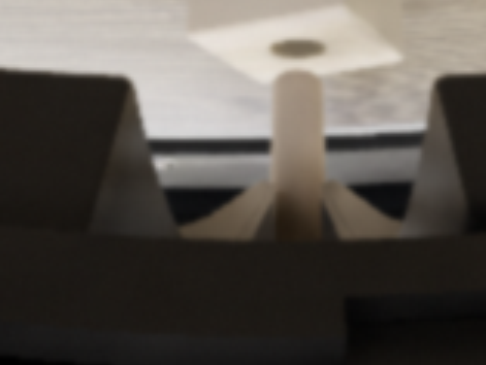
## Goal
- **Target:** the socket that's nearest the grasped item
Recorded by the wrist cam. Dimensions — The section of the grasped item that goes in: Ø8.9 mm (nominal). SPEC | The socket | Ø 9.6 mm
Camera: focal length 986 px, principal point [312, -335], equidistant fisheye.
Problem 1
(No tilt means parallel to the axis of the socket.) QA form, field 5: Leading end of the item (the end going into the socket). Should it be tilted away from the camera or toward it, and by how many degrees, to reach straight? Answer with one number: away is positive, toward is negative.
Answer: -20°
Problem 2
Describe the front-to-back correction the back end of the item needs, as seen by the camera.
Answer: Leaning away from the camera
